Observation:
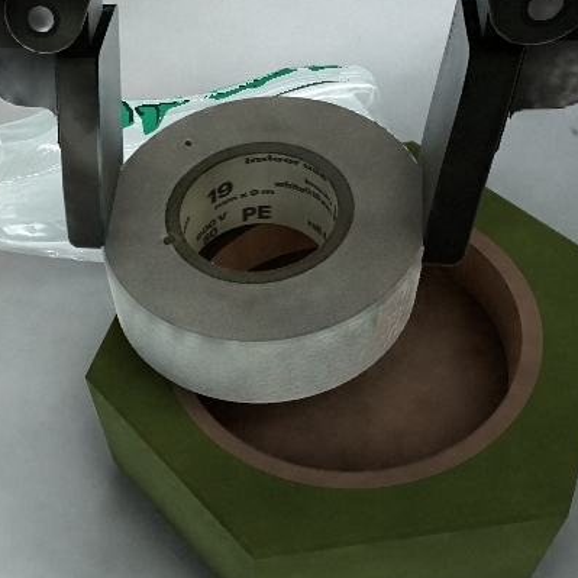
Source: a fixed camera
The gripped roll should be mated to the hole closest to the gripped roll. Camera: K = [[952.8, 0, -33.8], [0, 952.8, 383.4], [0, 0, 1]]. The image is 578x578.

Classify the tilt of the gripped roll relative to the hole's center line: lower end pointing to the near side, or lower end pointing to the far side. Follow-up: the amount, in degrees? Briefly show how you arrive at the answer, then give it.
If it were straight, the gripped roll would be seen about 37° from end-on
It's seen about 36° from end-on
Its top leans 37 - 36 = 1° to the near side, so its lower end points to the far side
So: Far side, 1 deg
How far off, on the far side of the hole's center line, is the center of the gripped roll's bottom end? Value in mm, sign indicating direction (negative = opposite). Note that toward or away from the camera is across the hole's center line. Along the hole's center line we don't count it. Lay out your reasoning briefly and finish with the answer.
Lower end at x=258, y=278, hole at x=341, y=327
Gap along the axis ≈ 1.1 mm
Pushed straight in, it lands at x=258, y=281
Its miss has a component of 47.4 px to the far side
Scale that way ≈ 4.44 px/mm
Offset = 47.4 / 4.44 = 10.7 mm
So: 10.7
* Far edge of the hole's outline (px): x=339, y=205
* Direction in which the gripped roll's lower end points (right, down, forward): [0.27, 0.50, 0.83]
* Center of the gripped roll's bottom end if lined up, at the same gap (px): x=341, y=324
